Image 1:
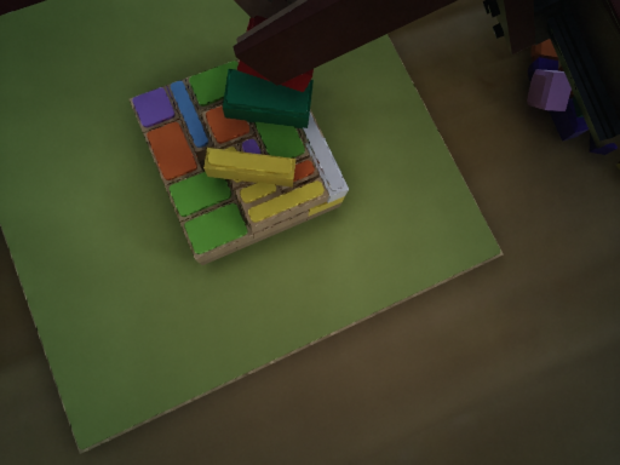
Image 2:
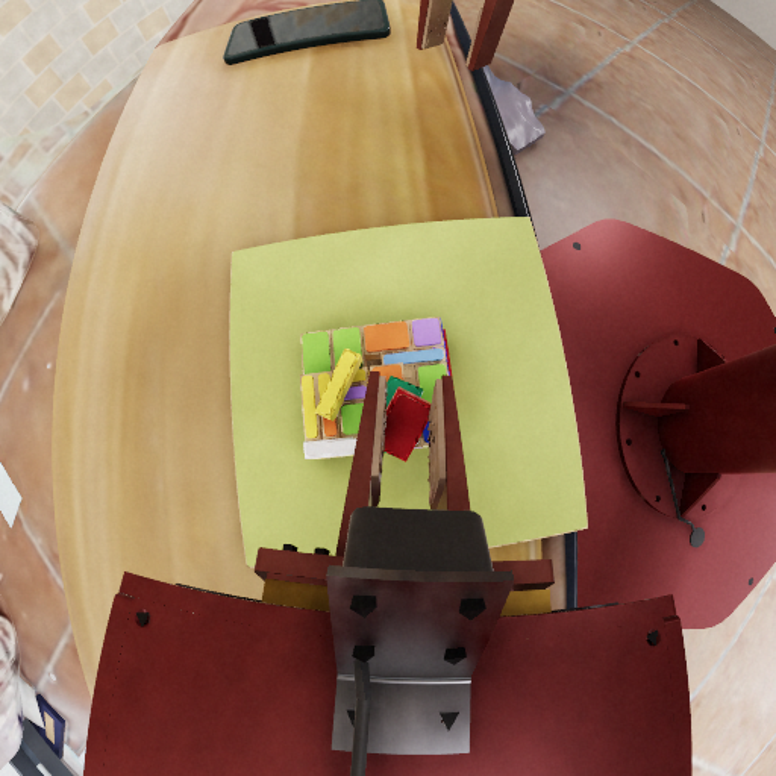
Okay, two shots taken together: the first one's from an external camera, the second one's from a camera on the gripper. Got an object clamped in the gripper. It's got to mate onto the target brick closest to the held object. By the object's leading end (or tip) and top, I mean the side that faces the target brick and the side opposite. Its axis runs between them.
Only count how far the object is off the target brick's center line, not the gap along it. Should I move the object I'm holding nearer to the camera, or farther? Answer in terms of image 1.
I should move it nearer.
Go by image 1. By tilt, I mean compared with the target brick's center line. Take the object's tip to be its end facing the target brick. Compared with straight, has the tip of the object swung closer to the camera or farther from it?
closer
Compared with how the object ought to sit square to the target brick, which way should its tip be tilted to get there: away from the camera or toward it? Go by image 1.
Away from the camera
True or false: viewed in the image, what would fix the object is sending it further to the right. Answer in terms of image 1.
False
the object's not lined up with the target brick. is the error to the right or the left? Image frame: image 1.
to the right
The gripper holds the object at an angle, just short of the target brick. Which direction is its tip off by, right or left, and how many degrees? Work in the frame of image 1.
Left, 15 degrees
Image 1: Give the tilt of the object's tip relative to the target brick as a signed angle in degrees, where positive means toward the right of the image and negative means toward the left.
-15°
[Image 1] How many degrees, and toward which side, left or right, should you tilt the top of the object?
15 degrees, left
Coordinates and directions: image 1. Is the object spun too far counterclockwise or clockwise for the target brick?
Clockwise
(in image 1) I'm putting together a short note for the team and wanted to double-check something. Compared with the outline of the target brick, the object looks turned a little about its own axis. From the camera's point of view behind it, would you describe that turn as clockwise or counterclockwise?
Clockwise
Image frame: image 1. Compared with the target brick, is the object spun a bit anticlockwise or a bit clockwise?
clockwise
